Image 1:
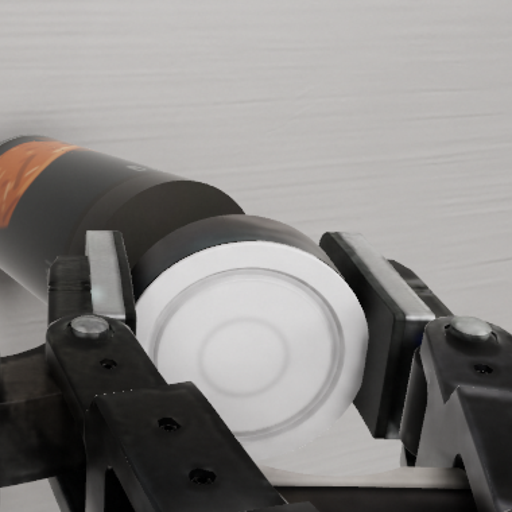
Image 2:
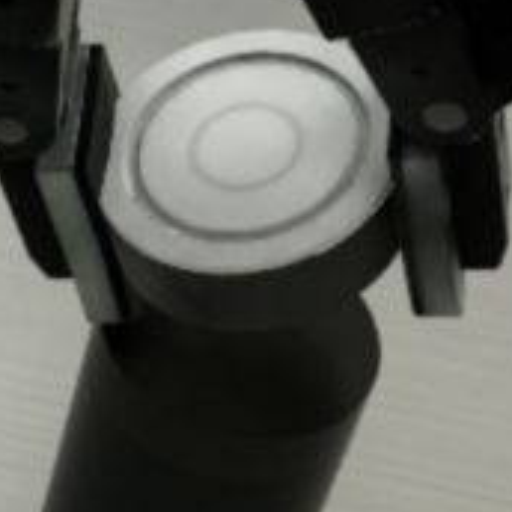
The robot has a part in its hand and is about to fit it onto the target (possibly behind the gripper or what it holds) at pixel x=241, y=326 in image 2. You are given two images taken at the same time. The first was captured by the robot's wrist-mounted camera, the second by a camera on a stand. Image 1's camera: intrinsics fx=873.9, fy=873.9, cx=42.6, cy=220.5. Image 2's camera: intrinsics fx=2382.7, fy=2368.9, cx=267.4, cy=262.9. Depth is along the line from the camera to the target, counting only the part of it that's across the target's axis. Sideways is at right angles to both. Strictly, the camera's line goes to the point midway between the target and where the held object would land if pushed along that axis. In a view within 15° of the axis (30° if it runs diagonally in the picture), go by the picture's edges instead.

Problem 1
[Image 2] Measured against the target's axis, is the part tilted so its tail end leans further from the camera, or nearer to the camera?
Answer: nearer
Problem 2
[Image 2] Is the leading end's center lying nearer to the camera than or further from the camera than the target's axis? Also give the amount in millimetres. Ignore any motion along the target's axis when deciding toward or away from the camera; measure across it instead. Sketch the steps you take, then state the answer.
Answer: Image 2: leading end at x=262, y=208, target at x=241, y=326
Image 1: leading end at x=229, y=322, target at x=175, y=279
Let g be the gap along the axis, d the offset away from image 2's camera, and s the offset to the right in image 2
s ≈ -2.4 mm
In image 2 it looks 15.8 mm out along the axis: 0.7 g + 0.72 d = 15.8
In image 1 it looks 2.2 mm across the axis (down is positive): -0.92 d - 0.4 s = 2.2
Solving: g = 24.0 mm, d = -1.3 mm
Answer: nearer, 1.3 mm
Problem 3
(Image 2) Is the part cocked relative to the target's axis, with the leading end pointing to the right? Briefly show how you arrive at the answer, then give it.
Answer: Leading end at x=262, y=208
10 mm back along its center line: x=249, y=159
If it were straight, that would be at x=280, y=154
The difference has a component of 27.3 px to the left
At about 7.75 px/mm, that's 27.3 / 7.75 = 3.5 mm
Its tail end leans asin(3.5 / 10) = 20° that way, so its leading end points to the right
Answer: yes
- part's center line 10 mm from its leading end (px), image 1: x=240, y=350
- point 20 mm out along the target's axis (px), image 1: x=229, y=308
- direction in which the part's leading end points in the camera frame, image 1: [0.02, -0.35, 0.94]
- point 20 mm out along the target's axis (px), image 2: x=274, y=228
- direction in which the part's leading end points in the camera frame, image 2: [0.16, 0.61, 0.77]
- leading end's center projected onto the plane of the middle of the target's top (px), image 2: x=223, y=328
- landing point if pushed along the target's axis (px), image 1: x=163, y=285
